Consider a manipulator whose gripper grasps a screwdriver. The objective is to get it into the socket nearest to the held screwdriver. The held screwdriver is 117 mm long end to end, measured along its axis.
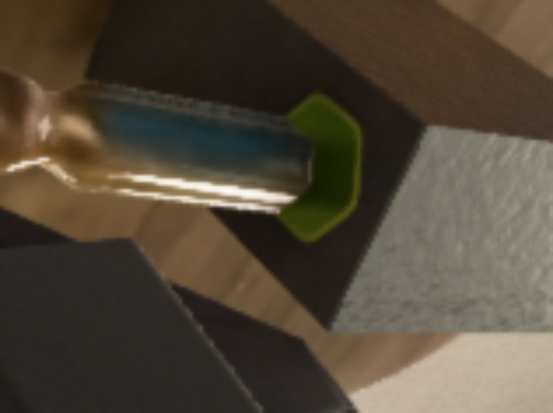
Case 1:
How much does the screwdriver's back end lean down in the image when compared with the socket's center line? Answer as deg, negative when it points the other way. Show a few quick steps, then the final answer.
Leading end at (293, 166)
30 mm back along its center line: (128, 141)
If it were straight, that would be at (123, 149)
The difference has a component of 8.3 px up in the image
At about 7.73 px/mm, that's 8.3 / 7.73 = 1.1 mm
Its back end leans asin(1.1 / 30) = 2° that way, so its leading end points down in the image
=> -2
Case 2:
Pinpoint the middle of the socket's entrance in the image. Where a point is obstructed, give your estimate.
(312, 167)
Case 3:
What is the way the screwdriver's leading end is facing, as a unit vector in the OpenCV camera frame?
[0.75, 0.14, 0.64]
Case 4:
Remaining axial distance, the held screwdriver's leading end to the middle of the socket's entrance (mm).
2.2 mm
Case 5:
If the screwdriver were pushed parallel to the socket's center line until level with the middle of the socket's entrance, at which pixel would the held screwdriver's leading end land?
(304, 168)
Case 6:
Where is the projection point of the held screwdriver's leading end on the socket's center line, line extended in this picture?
(301, 166)
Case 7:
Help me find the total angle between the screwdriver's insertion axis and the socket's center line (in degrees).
3
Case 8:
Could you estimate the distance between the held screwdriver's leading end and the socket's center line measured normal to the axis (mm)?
1.7
